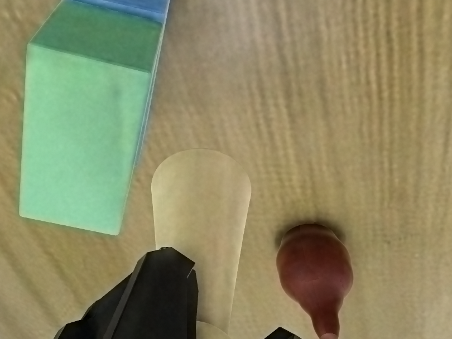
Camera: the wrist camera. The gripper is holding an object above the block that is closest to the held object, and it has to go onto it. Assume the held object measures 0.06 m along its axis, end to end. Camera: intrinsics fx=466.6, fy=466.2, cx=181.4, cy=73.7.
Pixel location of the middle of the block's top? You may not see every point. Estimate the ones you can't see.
(77, 152)

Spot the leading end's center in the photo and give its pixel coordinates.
(201, 187)

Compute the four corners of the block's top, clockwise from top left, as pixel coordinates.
(25, 43), (154, 71), (118, 237), (17, 218)

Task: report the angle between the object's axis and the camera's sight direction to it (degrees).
39

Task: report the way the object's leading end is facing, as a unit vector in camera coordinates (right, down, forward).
[0.07, -0.43, 0.90]

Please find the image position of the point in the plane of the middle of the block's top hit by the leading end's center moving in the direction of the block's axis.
(201, 177)

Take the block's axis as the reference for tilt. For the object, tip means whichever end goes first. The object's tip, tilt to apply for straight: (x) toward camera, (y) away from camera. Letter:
x

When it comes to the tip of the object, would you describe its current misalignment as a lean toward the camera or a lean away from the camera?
Away

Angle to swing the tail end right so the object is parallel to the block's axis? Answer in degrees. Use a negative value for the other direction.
1

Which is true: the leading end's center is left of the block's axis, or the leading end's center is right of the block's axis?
right

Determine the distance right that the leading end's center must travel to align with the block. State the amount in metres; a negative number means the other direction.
-0.0327
